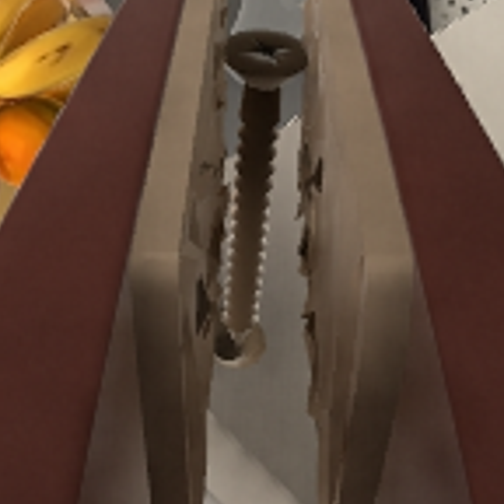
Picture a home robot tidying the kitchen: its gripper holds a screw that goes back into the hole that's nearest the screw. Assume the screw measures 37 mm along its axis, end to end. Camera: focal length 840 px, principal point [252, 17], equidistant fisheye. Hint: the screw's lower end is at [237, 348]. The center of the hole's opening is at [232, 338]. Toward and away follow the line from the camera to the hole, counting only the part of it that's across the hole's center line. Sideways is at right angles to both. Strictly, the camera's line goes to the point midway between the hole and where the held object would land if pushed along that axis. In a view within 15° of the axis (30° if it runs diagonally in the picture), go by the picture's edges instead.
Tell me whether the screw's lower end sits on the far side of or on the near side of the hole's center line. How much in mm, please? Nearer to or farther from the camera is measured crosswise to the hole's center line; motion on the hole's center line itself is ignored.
near side, 2 mm
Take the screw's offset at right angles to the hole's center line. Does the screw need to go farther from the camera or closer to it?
Farther from the camera, by 2 mm.
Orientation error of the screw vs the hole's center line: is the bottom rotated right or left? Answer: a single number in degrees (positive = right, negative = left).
14.4
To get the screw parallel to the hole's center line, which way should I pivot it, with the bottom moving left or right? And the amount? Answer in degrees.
left, 14.4 degrees
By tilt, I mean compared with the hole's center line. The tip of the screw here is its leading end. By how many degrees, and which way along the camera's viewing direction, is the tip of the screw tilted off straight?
6.5° toward the camera
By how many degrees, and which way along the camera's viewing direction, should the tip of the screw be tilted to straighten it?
6.5° away from the camera
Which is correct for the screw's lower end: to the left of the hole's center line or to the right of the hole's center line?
right
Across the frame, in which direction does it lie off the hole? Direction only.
right
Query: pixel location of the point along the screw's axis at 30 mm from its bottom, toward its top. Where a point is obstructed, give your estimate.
[259, 117]
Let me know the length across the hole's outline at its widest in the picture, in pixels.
59 px
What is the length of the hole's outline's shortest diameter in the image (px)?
49 px
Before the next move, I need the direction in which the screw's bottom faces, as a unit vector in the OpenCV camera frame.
[-0.07, 0.89, 0.46]
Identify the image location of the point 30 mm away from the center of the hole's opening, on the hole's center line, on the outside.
[320, 166]
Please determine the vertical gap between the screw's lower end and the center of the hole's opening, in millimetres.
2 mm
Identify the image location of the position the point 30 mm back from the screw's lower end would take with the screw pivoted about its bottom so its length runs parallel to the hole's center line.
[330, 173]
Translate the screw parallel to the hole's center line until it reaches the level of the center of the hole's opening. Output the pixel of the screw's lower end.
[232, 356]
